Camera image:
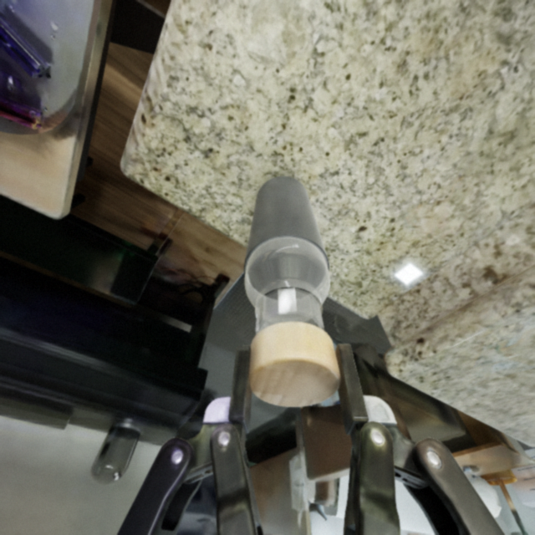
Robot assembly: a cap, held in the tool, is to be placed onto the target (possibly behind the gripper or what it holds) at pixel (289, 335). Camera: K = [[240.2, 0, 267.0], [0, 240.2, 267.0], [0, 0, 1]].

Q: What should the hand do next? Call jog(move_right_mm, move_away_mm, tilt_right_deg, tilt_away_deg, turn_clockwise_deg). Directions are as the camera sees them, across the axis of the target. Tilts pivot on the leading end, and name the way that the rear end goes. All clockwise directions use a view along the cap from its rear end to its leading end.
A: jog(-0.5, -2.6, 0, 1, 0)
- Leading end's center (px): [291, 348]
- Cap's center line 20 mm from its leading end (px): [293, 380]
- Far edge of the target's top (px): [291, 355]
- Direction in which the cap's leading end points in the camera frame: [0.02, -0.58, 0.81]
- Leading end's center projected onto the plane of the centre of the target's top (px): [290, 337]
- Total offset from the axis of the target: 2.6 mm
